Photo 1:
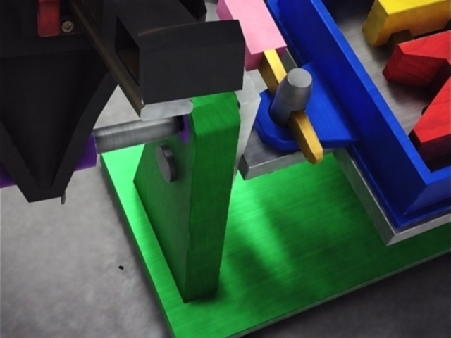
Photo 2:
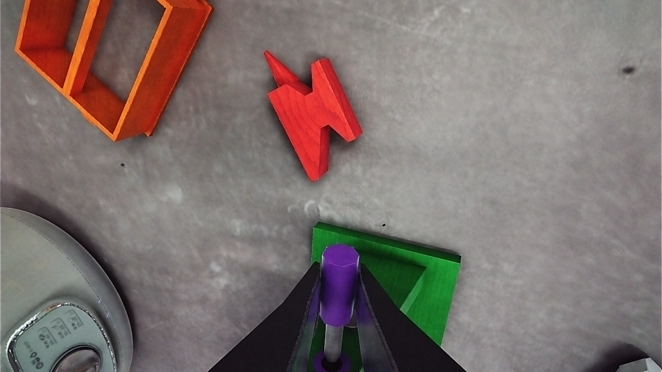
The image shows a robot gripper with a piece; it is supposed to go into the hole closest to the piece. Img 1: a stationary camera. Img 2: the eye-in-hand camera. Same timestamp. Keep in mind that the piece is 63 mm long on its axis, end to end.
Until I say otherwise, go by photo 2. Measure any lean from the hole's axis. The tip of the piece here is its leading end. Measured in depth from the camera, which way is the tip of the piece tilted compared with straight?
Away from the camera

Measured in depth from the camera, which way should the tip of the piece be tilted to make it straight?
Toward the camera

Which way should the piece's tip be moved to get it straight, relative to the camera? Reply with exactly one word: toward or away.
toward

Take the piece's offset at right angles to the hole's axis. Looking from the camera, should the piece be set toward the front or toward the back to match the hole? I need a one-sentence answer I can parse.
It should be set toward the front.
